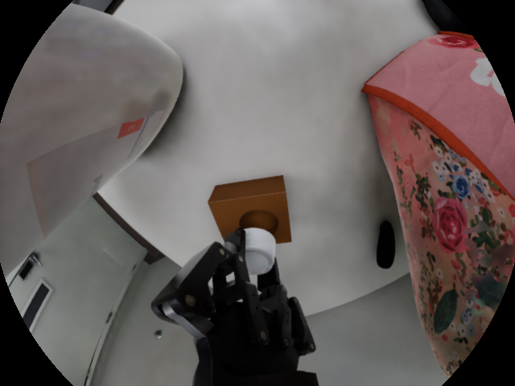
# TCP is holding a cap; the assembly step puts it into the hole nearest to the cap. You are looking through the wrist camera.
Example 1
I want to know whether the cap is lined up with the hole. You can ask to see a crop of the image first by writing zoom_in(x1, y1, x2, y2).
zoom_in(200, 190, 310, 300)
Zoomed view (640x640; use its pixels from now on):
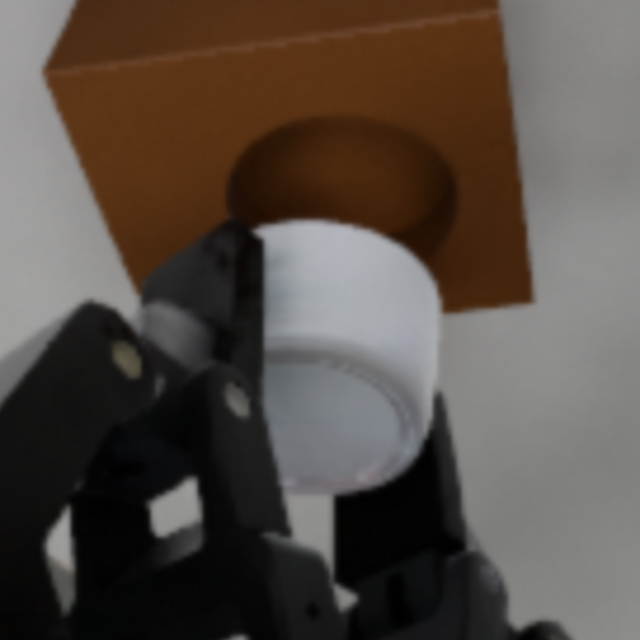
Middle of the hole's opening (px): (343, 207)
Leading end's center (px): (315, 309)
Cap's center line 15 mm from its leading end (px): (307, 375)
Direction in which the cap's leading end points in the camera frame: [0.07, -0.53, 0.84]
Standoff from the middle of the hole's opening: 27.9 mm
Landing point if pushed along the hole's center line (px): (324, 205)

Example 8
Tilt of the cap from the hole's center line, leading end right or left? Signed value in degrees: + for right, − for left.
2
